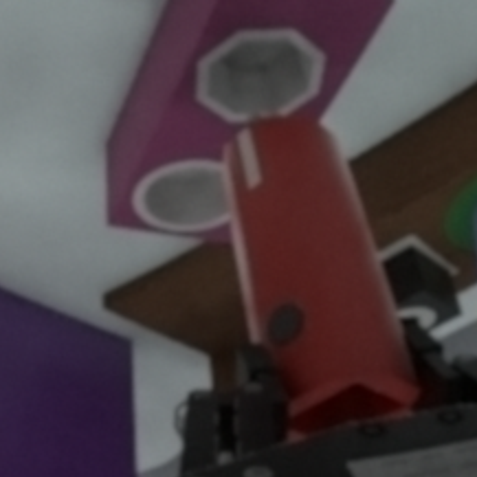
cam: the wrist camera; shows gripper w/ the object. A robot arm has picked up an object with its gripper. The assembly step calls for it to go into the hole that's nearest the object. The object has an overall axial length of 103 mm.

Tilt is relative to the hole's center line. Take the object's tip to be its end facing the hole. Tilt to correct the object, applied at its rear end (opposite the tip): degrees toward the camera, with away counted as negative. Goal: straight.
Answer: -6°
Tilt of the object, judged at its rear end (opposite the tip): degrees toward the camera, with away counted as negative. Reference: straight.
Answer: 6°
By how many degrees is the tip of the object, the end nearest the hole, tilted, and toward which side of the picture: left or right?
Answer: 2° to the left
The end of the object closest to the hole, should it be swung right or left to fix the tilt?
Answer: It should be swung right.
